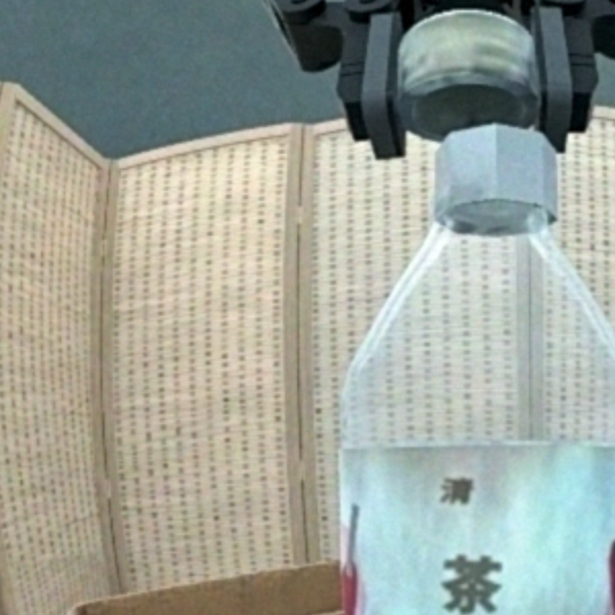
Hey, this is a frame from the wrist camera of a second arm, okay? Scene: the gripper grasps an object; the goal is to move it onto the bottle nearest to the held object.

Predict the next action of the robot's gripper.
Swing the object's tail end 3 deg to the near side, pivoting on its lower end. Shift the object 6 mm right. Then slide it straight on.
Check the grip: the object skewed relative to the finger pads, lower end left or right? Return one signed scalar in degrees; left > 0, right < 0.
0
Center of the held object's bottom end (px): x=468, y=113
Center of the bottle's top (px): x=495, y=150
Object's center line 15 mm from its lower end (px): x=467, y=65
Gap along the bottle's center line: 10 mm
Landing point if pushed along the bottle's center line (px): x=468, y=149
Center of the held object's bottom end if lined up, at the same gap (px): x=495, y=113
